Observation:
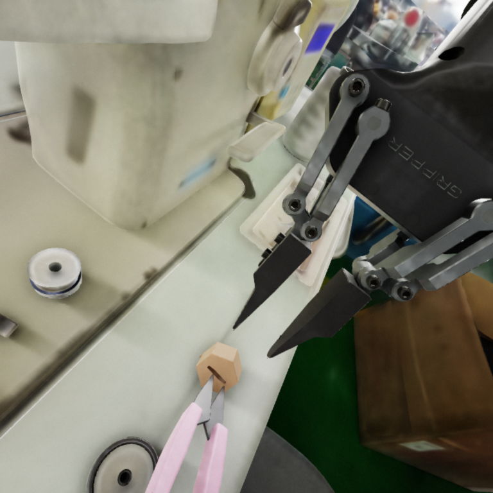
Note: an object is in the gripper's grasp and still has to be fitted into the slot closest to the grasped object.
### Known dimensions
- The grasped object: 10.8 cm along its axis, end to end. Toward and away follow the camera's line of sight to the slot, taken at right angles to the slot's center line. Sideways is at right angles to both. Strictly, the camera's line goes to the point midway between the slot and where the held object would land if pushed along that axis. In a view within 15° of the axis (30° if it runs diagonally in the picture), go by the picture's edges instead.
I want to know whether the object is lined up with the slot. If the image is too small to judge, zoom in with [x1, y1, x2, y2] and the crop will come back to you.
[140, 340, 270, 470]
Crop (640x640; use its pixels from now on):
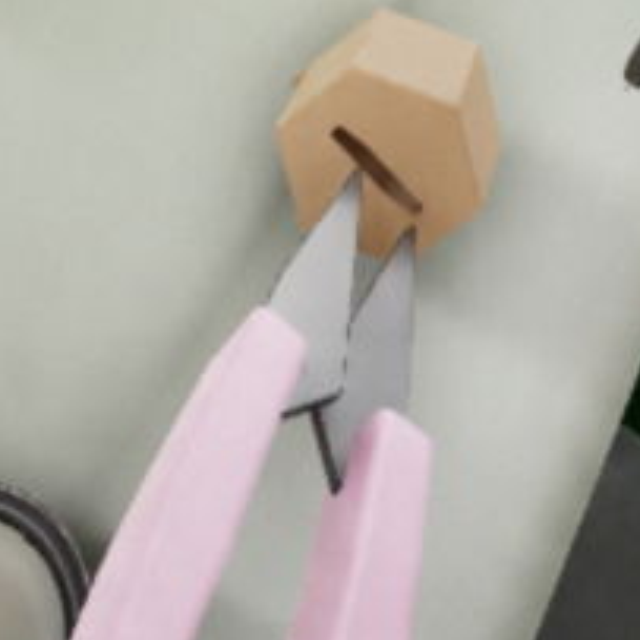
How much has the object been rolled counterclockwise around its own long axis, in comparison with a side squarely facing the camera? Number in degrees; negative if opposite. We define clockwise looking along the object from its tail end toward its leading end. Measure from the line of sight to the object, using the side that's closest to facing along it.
-30
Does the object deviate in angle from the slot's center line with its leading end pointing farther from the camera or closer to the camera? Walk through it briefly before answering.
Leading end at [384, 199]
50 mm back along its center line: [276, 539]
If it were straight, that would be at [233, 582]
The difference has a component of 54.1 px closer to the camera
At about 9.69 px/mm, that's 54.1 / 9.69 = 5.6 mm
Its tail end leans asin(5.6 / 50) = 6° that way, so its leading end points farther from the camera
Final answer: Farther
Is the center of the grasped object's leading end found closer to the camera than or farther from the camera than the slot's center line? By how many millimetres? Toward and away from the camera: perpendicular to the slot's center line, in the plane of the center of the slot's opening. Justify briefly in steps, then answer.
Leading end at [384, 199], slot at [376, 170]
Gap along the axis ≈ 3.2 mm
Pushed straight in, it lands at [391, 182]
Its miss has a component of 5.0 px farther from the camera
Scale that way ≈ 7.2 px/mm
Offset = 5.0 / 7.2 = 0.7 mm
Final answer: Farther, 0.7 mm
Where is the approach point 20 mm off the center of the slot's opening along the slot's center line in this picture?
[328, 286]
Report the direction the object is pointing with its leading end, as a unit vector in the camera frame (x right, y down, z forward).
[0.08, -0.09, 0.99]
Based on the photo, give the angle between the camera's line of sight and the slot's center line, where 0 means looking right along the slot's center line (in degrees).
38 degrees
